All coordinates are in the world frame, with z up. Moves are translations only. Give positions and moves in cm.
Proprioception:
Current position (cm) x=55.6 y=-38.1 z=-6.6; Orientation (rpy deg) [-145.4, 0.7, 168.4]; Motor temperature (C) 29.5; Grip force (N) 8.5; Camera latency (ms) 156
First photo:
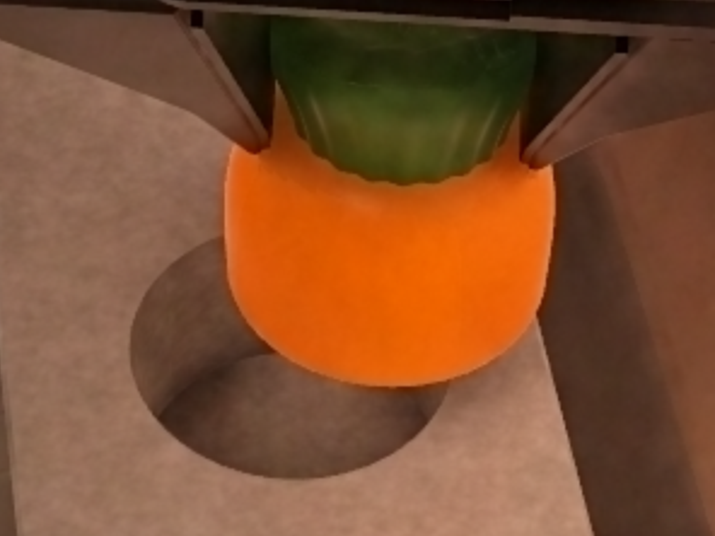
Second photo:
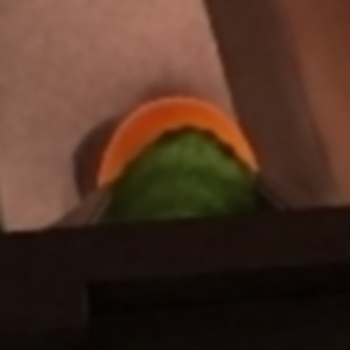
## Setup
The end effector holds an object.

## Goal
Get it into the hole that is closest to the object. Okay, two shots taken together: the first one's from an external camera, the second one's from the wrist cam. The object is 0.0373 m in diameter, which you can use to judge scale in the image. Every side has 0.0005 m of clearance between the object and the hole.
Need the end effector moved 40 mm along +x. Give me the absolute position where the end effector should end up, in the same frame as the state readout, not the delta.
x=59.6 y=-38.1 z=-6.6

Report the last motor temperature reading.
29.5 C

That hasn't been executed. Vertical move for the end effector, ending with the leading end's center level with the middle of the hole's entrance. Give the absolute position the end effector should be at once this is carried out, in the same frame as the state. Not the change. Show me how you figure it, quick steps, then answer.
Now at x=55.6 y=-38.1 z=-6.6
Move by x=0.0 y=0.0 z=-0.8
x: 55.6 + 0.0 = 55.6
y: -38.1 + 0.0 = -38.1
z: -6.6 - 0.8 = -7.4
Answer: x=55.6 y=-38.1 z=-7.4
